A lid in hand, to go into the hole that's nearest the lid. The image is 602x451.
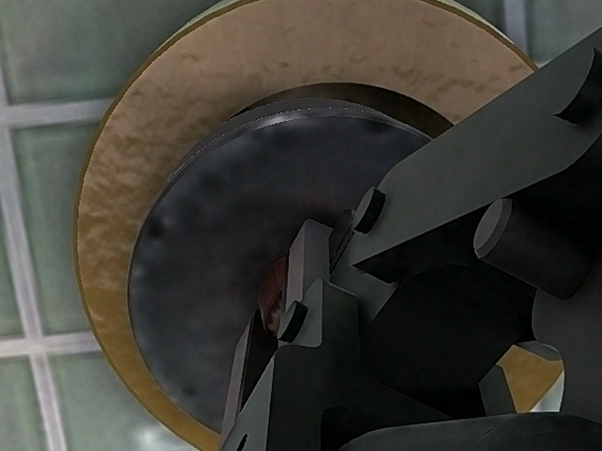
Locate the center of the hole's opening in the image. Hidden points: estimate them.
[337, 253]
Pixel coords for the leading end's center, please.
[306, 249]
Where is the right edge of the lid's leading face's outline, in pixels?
[461, 244]
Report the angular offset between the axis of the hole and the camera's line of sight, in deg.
19°
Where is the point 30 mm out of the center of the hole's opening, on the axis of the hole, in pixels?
[337, 315]
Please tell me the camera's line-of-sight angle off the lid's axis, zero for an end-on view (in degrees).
27°
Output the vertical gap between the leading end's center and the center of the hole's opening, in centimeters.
0.66 cm
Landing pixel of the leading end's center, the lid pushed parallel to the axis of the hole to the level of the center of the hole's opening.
[307, 237]
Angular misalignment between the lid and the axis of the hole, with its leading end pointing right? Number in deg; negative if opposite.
-9
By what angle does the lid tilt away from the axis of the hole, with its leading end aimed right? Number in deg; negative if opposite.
-9
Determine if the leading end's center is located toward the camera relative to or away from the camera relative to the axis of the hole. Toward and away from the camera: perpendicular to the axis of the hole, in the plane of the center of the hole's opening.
toward
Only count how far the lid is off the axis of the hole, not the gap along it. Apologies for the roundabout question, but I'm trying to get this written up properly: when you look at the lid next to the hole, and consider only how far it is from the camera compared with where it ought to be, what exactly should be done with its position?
Move it farther from the camera
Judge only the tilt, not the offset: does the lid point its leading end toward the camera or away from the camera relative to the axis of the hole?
toward
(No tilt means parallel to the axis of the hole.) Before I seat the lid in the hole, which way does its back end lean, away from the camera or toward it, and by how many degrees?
Away from the camera, by 7 degrees.
